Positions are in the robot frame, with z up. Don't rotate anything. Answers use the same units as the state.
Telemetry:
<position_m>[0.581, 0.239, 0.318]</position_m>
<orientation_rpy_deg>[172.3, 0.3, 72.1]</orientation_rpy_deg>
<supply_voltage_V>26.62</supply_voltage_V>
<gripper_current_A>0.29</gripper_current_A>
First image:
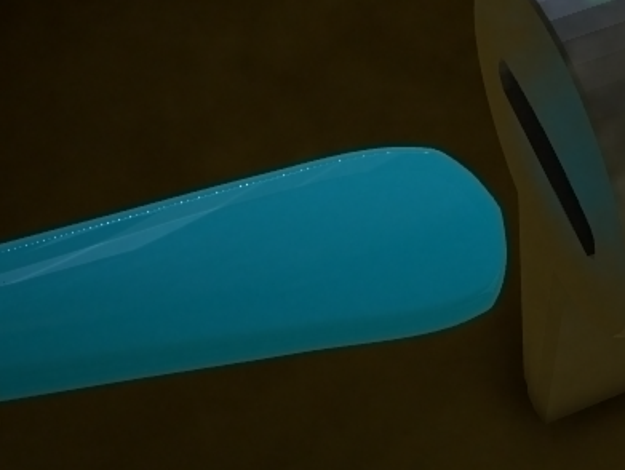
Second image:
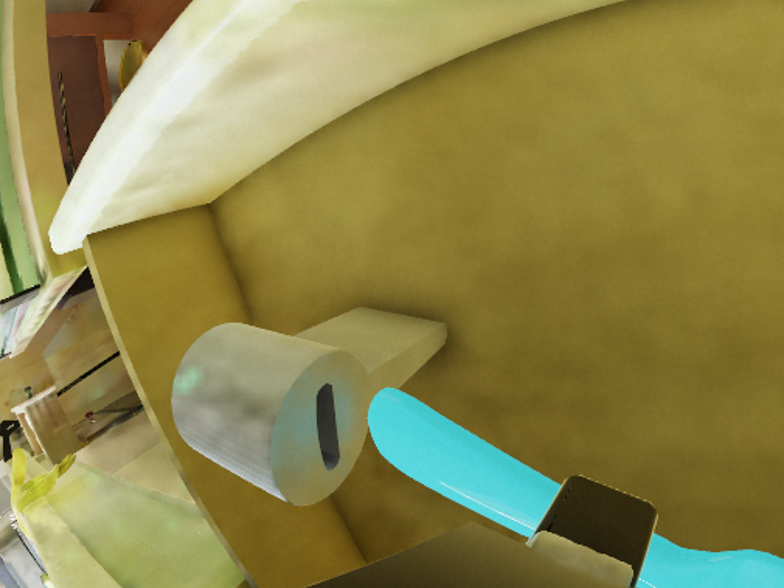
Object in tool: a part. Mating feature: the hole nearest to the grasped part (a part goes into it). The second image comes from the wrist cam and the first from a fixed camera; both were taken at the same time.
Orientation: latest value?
[172.3, 0.3, 72.1]
